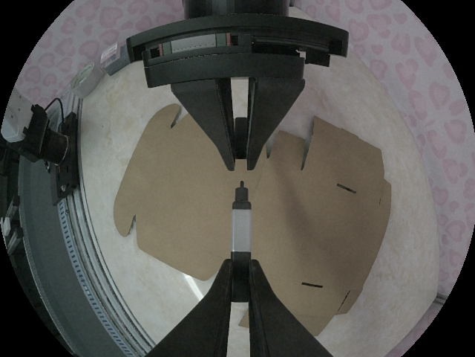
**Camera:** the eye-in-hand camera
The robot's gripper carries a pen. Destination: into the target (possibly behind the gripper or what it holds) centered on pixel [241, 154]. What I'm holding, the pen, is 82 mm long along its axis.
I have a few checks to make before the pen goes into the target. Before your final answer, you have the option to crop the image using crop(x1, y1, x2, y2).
crop(190, 130, 300, 240)
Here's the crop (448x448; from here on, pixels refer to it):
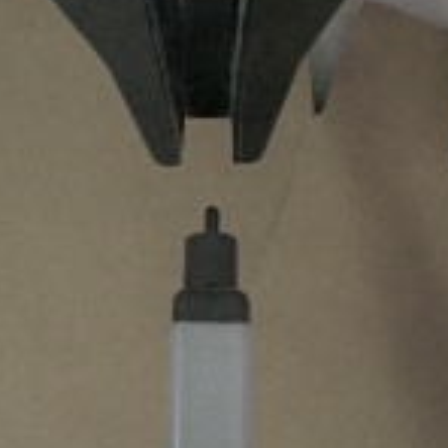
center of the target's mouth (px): x=208, y=101
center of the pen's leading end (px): x=212, y=206
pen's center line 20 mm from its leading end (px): x=210, y=315
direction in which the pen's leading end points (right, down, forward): [0.02, -0.90, 0.44]
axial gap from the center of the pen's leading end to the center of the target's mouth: 28 mm
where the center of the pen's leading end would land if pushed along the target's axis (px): x=213, y=81
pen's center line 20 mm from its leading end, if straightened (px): x=211, y=314

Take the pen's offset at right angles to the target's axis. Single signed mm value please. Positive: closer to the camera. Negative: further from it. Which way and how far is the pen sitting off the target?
7

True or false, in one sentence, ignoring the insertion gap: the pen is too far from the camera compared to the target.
False, it is not too far from the camera.

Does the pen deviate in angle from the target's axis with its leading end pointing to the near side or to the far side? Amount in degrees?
1 degree to the near side

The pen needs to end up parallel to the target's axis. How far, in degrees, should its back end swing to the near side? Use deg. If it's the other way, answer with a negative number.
1

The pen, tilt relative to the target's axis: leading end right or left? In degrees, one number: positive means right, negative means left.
0
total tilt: 1 degree
